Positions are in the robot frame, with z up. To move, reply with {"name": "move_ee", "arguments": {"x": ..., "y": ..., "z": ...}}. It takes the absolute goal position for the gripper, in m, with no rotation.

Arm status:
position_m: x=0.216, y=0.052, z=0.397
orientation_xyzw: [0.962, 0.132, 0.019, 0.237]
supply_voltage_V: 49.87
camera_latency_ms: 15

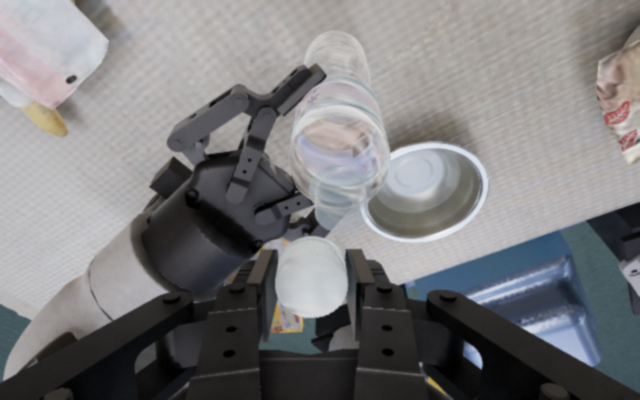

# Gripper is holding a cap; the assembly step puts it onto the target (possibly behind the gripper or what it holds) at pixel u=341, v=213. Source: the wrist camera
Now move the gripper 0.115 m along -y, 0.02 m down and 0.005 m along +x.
{"name": "move_ee", "arguments": {"x": 0.221, "y": -0.063, "z": 0.377}}
